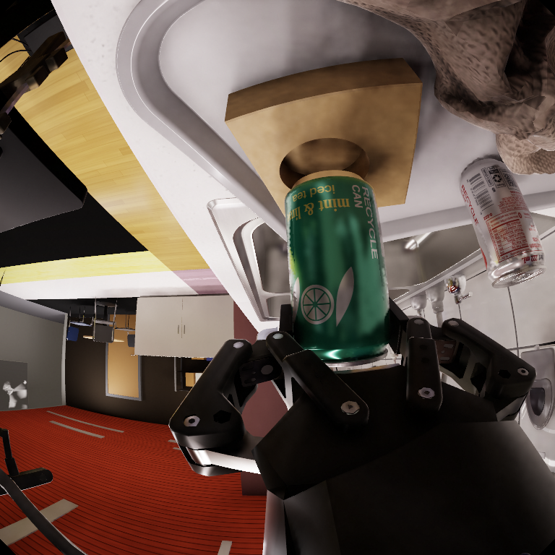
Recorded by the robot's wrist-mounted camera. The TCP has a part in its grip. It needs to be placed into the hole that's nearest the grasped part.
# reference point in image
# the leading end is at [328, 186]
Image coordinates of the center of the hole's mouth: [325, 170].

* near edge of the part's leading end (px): [324, 169]
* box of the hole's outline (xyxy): [279, 137, 369, 196]
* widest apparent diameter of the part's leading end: 73 px
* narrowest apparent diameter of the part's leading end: 31 px
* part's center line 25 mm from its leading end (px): [332, 223]
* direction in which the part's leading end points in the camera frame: [-0.06, -0.99, 0.11]
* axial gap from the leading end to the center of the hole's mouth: 11.5 mm
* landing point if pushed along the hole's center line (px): [325, 173]
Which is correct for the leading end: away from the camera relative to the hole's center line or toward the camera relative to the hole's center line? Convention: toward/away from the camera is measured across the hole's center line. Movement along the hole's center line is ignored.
away
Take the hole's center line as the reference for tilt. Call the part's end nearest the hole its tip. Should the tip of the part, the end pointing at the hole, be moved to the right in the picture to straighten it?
No
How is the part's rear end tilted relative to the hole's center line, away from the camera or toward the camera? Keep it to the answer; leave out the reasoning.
away
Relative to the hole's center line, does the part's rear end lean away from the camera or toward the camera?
away
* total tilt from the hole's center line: 11 degrees
